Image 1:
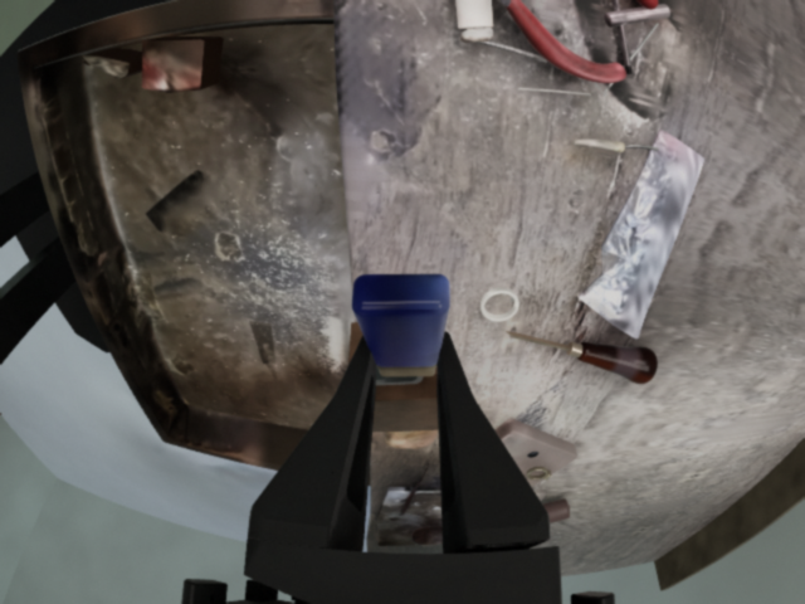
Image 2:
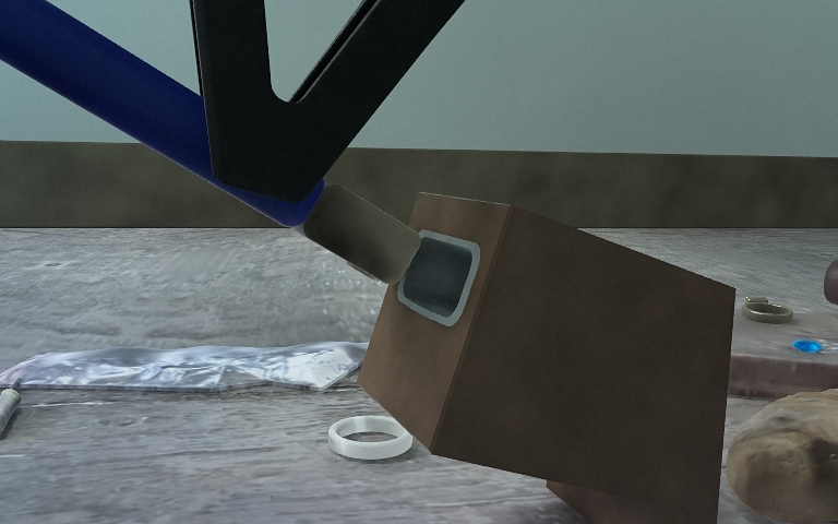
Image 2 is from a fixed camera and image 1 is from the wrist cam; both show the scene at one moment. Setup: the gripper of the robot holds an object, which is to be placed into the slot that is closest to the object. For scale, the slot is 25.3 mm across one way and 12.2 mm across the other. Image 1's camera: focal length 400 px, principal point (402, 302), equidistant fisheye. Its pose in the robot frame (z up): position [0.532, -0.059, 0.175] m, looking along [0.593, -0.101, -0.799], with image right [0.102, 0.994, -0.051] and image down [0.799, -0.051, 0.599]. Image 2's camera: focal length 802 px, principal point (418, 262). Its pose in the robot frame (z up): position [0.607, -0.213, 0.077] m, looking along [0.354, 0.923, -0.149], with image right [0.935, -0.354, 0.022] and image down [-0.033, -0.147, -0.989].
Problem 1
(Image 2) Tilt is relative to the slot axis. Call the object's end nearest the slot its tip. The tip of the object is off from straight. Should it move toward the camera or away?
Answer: away

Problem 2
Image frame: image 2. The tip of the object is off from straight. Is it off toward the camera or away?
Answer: toward

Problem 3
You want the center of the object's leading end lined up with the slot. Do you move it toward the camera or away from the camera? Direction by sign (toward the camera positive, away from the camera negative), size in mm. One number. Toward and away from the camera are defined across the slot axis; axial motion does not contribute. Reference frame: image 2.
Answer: 8.5

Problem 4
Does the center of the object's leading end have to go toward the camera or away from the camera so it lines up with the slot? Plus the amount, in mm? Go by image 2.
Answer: toward, 8.5 mm

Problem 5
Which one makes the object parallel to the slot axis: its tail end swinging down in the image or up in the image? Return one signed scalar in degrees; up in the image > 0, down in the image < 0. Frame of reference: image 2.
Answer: -12.7

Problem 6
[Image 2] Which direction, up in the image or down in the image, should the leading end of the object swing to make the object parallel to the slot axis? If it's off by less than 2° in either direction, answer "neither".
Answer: up

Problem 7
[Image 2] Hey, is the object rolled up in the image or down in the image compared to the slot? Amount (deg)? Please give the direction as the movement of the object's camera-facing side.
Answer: down, 0.8°

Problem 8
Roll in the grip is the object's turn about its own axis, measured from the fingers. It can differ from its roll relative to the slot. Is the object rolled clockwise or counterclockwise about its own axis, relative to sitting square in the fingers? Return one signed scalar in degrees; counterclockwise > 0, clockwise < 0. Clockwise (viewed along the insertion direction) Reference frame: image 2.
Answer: 1.3
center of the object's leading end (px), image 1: (407, 365)
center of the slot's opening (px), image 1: (389, 369)
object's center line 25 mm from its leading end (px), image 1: (407, 349)
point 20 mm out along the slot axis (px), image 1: (382, 348)
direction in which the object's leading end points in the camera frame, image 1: [0.02, 0.38, 0.93]
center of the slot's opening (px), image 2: (434, 275)
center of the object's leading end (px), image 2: (395, 258)
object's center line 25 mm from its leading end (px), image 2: (276, 187)
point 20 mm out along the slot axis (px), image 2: (330, 241)
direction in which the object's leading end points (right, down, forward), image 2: [0.82, 0.50, 0.29]
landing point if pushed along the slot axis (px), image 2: (418, 266)
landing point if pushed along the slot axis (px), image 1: (408, 369)

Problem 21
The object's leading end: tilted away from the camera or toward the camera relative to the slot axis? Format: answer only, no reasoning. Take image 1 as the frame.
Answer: away

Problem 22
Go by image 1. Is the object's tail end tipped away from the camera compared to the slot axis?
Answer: no
